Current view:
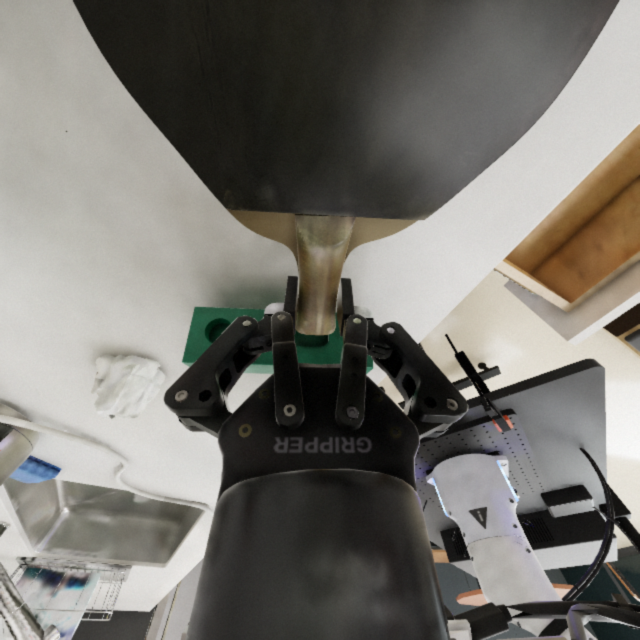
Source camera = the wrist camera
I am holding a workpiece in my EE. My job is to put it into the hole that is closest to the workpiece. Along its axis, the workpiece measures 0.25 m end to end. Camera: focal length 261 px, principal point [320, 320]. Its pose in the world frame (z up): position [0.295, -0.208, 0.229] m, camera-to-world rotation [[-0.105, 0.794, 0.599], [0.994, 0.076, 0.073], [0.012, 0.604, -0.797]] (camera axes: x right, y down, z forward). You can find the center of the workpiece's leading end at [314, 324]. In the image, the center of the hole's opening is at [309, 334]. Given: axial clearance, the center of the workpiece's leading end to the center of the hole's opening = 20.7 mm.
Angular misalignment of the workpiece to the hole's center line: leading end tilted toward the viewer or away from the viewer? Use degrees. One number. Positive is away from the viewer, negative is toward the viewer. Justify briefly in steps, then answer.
If it were straight, the workpiece would be seen about 23° from end-on
It's seen about 34° from end-on
Its rear end leans 34 - 23 = 11° away from the viewer, so its leading end points toward the viewer
Answer: -11

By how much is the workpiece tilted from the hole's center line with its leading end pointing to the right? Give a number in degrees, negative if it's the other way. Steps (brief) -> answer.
Leading end at [314, 324]
50 mm back along its center line: [319, 281]
If it were straight, that would be at [317, 294]
The difference has a component of 0.4 px to the right
At about 1.57 px/mm, that's 0.4 / 1.57 = 0.3 mm
Its rear end leans asin(0.3 / 50) = 0° that way
Answer: 0

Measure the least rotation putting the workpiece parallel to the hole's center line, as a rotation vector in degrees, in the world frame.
[0, 12, 1]

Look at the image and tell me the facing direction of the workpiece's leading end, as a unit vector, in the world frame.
[0.95, 0.02, -0.30]

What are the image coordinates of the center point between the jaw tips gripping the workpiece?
[318, 287]

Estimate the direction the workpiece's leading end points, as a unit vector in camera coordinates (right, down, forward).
[-0.08, 0.58, 0.81]

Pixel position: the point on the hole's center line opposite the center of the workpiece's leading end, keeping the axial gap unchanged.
[310, 325]

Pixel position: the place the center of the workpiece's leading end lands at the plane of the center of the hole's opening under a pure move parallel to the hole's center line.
[313, 333]
